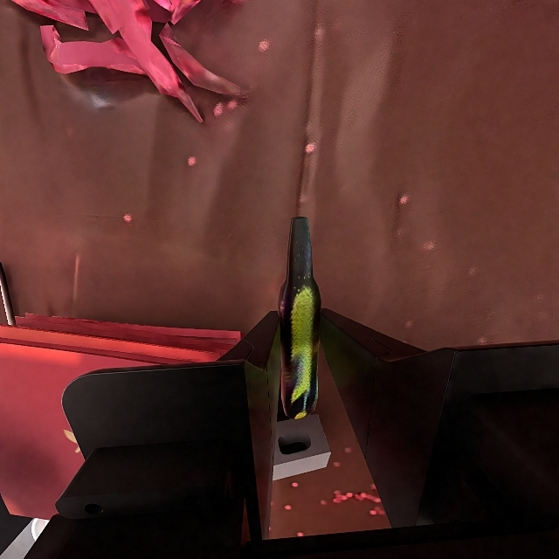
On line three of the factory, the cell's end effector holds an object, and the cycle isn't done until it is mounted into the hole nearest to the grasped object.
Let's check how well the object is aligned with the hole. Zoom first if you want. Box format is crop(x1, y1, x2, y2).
crop(220, 280, 410, 470)
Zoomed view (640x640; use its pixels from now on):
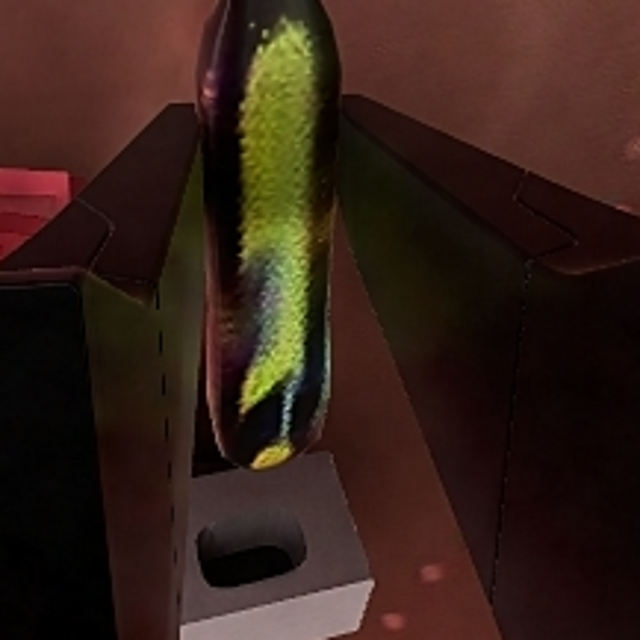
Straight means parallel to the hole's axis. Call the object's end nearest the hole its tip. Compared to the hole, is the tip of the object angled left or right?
Right.
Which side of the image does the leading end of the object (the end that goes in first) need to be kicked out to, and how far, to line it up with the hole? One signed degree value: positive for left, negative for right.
5°
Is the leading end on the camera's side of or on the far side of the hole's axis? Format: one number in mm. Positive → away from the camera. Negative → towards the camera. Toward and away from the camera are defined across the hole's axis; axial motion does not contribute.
-0.2
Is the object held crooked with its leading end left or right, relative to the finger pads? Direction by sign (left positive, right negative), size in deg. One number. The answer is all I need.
0
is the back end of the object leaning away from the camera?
yes
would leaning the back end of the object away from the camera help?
no
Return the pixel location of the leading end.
x=267, y=454
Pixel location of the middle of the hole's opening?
x=251, y=546
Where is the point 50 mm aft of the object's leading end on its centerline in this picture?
x=269, y=225
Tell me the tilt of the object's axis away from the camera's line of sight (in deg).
34 deg
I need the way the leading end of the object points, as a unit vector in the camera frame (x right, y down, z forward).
[0.03, 0.90, 0.43]
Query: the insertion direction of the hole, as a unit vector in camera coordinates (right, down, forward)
[-0.04, 0.85, 0.53]
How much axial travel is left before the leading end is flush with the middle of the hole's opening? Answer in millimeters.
33.6 mm
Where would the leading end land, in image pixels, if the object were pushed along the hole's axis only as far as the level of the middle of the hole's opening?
x=253, y=548
